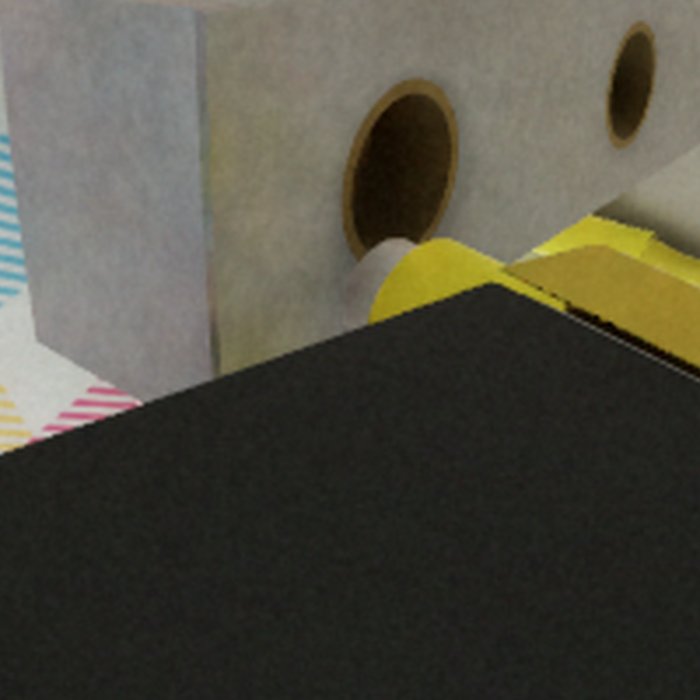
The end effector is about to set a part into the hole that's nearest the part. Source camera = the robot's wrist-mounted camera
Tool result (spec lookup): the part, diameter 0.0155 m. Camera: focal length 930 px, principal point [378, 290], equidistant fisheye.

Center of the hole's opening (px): [404, 176]
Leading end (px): [380, 287]
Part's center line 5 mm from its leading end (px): [414, 306]
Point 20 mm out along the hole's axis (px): [572, 223]
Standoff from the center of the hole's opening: 2.1 mm
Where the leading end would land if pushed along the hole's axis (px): [363, 281]

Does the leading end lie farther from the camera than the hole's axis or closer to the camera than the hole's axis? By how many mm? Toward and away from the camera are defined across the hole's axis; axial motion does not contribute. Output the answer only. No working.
Closer, 1.6 mm

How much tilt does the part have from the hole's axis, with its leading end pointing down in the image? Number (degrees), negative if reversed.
-7.2

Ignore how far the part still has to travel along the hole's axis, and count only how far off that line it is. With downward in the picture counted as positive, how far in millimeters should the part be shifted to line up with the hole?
-11.9 mm

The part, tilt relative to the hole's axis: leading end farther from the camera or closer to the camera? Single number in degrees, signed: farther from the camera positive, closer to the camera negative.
5.0

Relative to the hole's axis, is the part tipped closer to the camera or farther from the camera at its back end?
Closer
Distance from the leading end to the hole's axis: 12.0 mm
